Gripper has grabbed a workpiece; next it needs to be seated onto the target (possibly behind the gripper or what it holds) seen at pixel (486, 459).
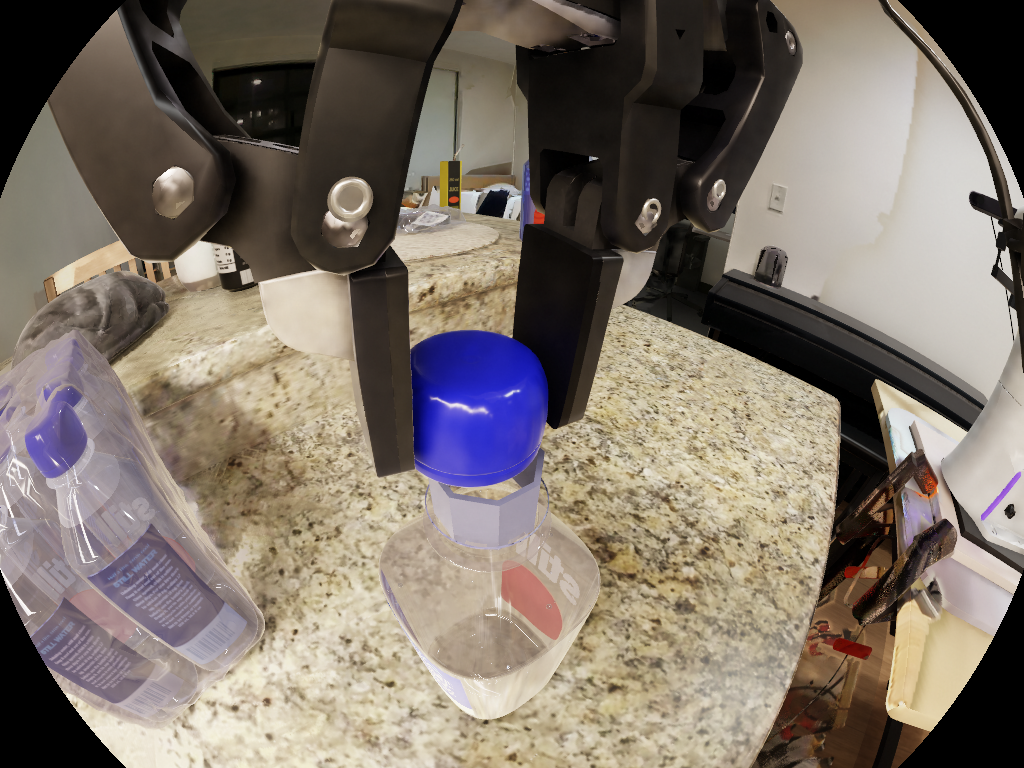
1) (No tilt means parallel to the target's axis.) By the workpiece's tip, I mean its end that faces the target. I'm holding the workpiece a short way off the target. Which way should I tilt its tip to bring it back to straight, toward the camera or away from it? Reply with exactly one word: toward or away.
toward
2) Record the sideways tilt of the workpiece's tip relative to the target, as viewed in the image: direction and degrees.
Left, 1.6°
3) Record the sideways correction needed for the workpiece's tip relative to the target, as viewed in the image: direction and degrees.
Right, 1.6°
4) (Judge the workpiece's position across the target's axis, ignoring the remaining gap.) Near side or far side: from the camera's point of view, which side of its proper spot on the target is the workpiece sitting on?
Far side
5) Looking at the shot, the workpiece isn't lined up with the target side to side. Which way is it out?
Left
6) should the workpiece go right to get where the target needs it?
yes
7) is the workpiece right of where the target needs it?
no
